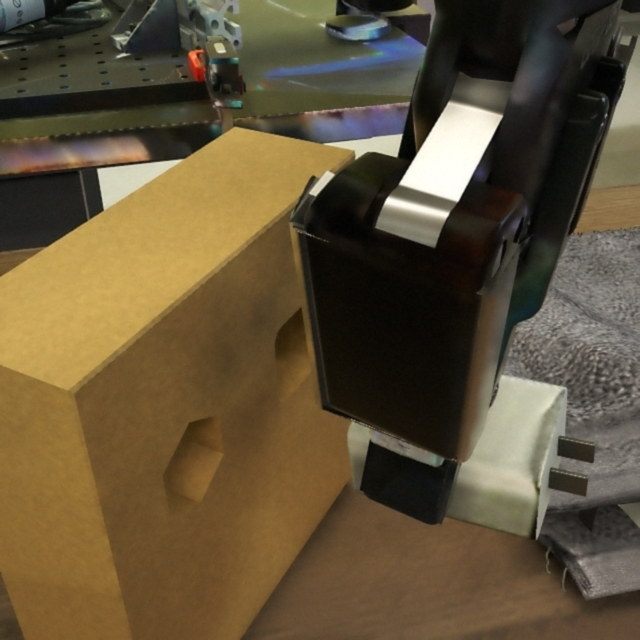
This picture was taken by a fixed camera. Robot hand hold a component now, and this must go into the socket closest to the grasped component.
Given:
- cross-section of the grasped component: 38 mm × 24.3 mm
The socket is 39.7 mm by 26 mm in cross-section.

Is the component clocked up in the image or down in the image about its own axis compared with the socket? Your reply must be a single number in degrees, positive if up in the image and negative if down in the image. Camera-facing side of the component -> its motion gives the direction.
1

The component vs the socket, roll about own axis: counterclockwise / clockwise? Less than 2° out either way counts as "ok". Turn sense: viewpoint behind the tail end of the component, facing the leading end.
ok

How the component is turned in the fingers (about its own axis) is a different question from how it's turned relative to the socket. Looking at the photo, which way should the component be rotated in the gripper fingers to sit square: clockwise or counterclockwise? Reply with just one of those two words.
clockwise

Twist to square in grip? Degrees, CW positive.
+2°

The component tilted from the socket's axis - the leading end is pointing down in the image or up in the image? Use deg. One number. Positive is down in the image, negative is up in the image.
6

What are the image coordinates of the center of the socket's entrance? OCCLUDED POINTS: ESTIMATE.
(311, 334)

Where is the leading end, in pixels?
(372, 421)

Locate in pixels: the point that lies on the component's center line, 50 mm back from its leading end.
(560, 462)

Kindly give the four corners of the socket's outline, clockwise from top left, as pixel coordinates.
(343, 263), (342, 335), (278, 411), (274, 334)

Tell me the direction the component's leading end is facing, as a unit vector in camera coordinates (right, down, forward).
[-0.91, -0.16, 0.39]

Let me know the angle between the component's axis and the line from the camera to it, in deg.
72°

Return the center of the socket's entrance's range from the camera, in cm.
23.7 cm

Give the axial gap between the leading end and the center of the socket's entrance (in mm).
25 mm

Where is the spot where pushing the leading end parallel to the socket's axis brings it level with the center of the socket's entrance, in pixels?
(292, 394)

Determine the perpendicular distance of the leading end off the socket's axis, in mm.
18 mm
